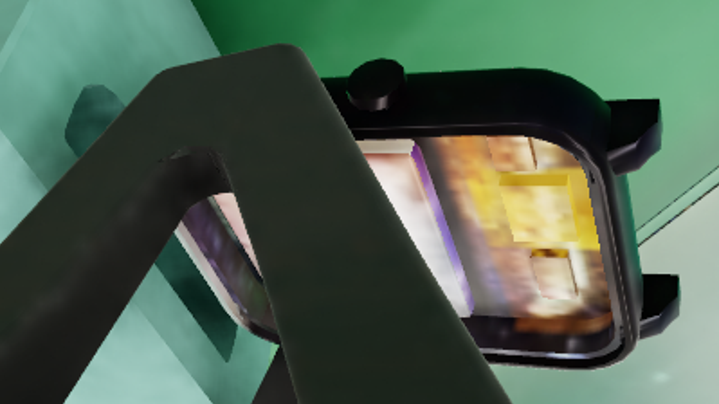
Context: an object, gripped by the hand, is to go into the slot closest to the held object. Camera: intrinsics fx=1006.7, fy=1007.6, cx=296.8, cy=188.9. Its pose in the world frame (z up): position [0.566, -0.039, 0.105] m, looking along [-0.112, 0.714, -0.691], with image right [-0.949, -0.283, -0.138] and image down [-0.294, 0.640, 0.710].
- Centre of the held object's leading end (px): (173, 220)
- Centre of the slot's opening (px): (166, 224)
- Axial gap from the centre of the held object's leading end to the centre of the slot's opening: 2 mm
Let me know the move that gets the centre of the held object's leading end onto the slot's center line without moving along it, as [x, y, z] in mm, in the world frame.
[-1.1, 1.3, -1.4]
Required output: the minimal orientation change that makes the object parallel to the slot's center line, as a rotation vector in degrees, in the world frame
[6, -8, 4]
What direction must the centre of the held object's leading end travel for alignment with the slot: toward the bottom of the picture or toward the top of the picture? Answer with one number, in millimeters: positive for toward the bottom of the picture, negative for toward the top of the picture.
0
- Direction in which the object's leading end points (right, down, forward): [-0.90, 0.00, 0.43]
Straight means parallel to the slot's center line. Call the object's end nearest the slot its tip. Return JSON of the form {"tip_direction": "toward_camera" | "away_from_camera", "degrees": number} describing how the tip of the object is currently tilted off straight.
{"tip_direction": "away_from_camera", "degrees": 5}
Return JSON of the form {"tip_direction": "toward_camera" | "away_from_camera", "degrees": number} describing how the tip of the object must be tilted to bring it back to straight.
{"tip_direction": "toward_camera", "degrees": 5}
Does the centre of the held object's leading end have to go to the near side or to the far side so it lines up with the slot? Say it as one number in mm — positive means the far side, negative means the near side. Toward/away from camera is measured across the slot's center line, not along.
2
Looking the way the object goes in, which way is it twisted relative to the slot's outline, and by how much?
Counterclockwise, 3°
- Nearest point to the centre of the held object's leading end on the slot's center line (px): (183, 221)
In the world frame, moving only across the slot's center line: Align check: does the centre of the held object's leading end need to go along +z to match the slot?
No
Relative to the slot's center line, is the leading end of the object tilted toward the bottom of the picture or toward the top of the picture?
Up
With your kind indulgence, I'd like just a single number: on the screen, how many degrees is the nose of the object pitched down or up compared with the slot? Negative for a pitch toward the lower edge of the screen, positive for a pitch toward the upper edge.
+9°
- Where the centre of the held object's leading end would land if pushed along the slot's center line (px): (156, 223)
